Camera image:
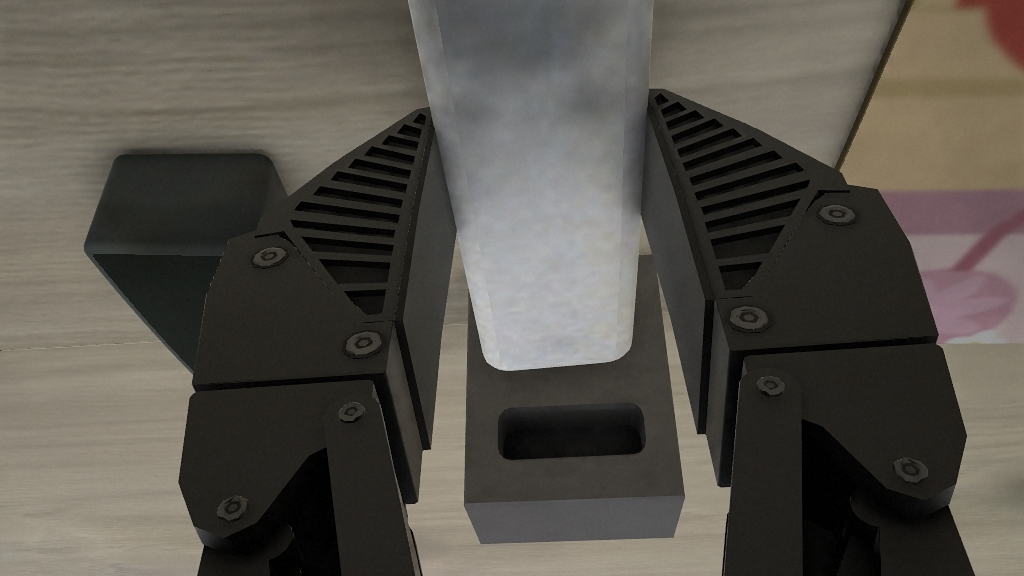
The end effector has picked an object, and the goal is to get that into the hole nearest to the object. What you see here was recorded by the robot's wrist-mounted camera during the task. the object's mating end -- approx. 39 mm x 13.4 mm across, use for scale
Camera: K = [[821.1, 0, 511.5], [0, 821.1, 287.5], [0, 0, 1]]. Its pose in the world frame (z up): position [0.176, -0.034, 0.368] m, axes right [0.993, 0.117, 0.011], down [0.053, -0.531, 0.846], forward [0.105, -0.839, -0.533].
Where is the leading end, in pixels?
(556,351)
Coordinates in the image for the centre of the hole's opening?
(570,430)
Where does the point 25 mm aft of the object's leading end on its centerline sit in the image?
(552,296)
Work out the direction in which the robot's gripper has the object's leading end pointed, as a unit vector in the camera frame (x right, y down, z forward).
[0.08, 0.60, 0.80]
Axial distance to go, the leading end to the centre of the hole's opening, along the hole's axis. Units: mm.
21 mm
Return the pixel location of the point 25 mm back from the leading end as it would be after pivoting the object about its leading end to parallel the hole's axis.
(552,303)
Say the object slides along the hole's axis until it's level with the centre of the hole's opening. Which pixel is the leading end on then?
(559,384)
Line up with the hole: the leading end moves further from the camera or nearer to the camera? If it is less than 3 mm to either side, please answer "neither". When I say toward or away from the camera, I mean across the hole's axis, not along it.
nearer
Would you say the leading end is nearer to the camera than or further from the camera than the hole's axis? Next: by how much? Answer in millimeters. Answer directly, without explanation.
14 mm further
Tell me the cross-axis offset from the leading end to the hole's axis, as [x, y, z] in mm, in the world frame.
[2.5, 0.5, 14.3]
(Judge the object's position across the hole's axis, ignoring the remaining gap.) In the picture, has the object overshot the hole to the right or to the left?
It has overshot to the left.
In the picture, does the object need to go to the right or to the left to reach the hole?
It needs to go to the right.
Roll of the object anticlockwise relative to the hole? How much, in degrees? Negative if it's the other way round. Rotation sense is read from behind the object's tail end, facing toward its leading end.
2.2
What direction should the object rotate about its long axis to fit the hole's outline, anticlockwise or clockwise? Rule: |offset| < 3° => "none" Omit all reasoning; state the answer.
none
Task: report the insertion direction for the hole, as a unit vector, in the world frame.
[0.20, -0.98, 0.00]
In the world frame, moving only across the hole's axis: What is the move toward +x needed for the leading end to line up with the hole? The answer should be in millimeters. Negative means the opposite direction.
2
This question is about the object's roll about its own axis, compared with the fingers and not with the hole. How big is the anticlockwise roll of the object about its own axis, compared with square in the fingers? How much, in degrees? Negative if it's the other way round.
0.9
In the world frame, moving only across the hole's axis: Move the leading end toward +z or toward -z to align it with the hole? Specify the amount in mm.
14 mm +z
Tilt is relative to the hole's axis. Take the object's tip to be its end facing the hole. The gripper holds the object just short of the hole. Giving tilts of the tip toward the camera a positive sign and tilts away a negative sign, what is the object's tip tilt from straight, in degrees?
+4.6°
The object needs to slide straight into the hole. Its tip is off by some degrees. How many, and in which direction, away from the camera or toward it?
4.6 degrees, toward the camera.
